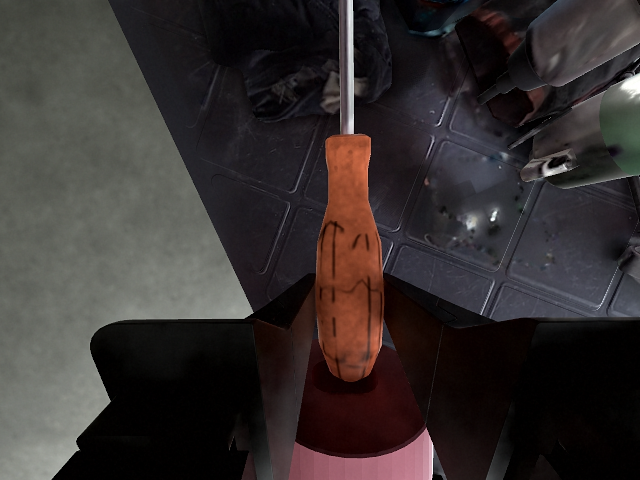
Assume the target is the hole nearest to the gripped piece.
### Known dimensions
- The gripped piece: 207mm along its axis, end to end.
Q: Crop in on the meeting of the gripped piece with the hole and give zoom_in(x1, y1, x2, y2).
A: zoom_in(200, 130, 510, 440)
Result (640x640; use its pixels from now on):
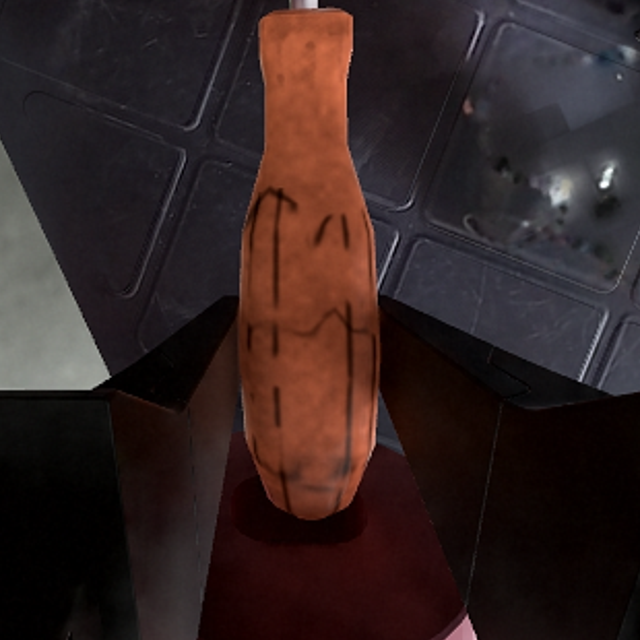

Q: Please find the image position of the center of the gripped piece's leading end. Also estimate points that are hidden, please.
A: [309, 503]

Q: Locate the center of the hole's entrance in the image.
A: [297, 505]

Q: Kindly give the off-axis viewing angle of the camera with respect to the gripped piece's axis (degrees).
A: 52.4

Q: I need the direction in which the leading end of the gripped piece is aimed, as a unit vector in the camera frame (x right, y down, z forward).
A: [0.02, 0.99, 0.11]

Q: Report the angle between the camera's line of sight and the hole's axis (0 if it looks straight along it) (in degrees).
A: 55.9

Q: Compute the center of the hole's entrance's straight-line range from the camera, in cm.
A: 12.7 cm

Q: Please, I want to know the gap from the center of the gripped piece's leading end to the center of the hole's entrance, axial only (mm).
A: 1.0

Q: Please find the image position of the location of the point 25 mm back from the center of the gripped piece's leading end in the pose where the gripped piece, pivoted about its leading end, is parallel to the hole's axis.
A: [308, 399]

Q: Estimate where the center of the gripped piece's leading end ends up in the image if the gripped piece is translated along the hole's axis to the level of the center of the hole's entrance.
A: [309, 507]

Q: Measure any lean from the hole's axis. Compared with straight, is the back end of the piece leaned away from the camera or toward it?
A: Toward the camera

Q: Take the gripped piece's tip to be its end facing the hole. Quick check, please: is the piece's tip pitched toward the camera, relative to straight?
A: No

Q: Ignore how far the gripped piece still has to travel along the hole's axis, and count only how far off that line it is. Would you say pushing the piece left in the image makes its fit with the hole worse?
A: No

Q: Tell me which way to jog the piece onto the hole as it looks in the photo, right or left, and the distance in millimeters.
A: Left, 2.8 millimeters

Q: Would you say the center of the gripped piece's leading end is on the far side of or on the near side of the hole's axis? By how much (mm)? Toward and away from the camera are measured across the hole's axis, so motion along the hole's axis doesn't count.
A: 0.6 mm to the near side
